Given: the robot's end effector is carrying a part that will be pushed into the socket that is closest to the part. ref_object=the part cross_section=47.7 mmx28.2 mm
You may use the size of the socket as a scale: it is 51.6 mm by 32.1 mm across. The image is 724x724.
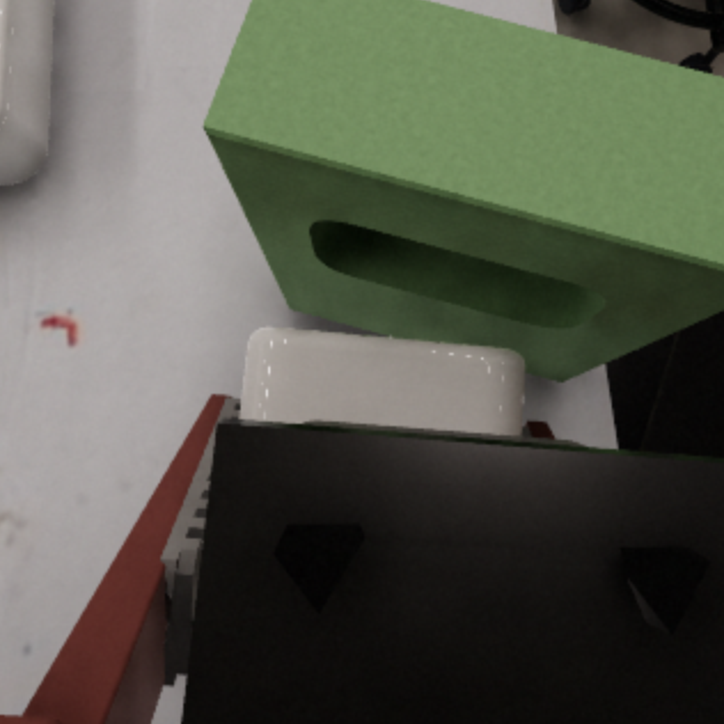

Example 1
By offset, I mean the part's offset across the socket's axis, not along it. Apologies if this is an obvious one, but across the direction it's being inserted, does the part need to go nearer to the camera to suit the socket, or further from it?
nearer
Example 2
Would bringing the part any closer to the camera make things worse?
No
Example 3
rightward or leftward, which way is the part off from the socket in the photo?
leftward
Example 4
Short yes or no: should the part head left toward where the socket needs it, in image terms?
No
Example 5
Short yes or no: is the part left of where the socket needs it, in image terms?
Yes
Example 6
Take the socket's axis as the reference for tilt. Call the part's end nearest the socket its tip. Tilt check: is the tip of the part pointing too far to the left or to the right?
left
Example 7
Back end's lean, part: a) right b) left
a
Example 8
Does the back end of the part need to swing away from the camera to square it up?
No
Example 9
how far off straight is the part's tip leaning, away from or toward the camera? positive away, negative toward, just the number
-11°
